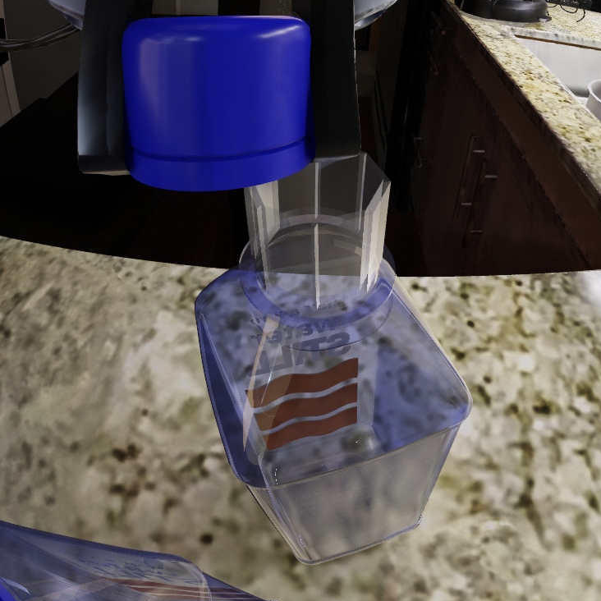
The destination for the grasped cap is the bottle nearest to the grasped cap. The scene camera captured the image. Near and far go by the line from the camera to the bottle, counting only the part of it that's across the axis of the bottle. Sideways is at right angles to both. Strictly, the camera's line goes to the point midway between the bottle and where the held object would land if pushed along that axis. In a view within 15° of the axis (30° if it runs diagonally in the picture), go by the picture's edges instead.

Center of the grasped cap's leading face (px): [220, 156]
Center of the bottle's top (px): [316, 178]
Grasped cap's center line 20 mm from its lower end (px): [216, 32]
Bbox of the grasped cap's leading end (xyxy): [128, 133, 312, 191]
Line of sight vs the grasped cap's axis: 74°
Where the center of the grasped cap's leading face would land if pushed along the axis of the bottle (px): [222, 180]
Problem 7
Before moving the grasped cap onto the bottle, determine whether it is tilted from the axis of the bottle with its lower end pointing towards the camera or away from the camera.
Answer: Towards
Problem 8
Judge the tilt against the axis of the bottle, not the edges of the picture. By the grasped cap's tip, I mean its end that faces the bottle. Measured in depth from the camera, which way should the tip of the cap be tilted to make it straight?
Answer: Away from the camera
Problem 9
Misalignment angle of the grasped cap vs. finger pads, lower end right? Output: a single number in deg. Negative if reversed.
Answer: 1
